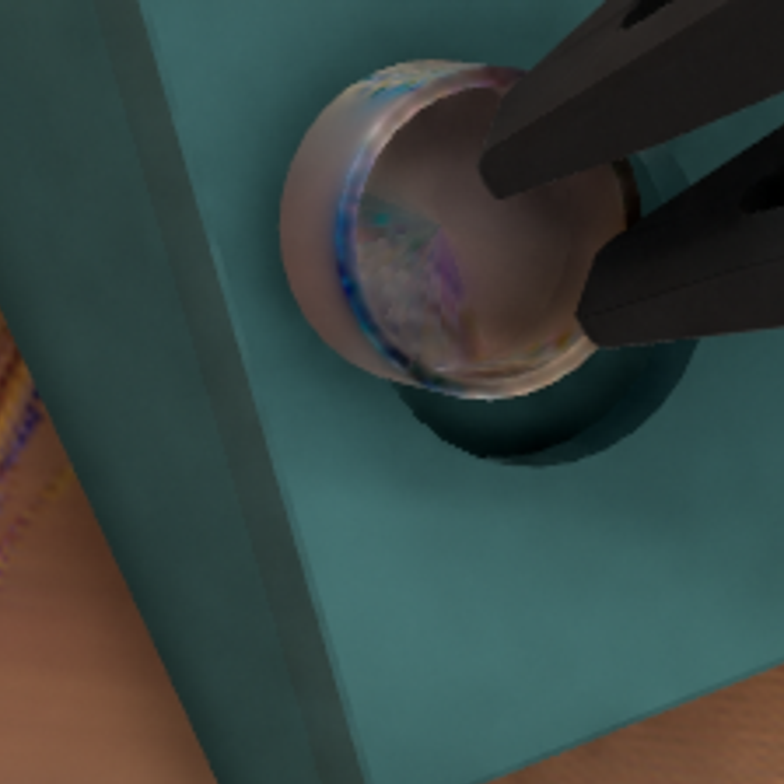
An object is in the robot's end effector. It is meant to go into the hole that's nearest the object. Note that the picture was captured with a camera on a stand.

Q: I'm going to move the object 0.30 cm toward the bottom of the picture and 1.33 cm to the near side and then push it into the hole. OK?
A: Not yet. That move goes the wrong way. Move the object 0.30 cm toward the bottom of the picture and 1.33 cm to the far side. Then push it straight in.
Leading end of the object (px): (430, 222)
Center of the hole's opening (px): (540, 279)
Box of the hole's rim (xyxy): [367, 90, 709, 466]
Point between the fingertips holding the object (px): (543, 227)
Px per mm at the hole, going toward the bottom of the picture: 11.9
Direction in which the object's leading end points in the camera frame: [-0.41, -0.13, 0.90]
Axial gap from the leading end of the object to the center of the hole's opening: 0.55 cm
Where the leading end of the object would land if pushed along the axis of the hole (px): (404, 218)
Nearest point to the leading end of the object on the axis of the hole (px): (568, 284)
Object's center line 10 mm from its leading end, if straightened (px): (479, 231)
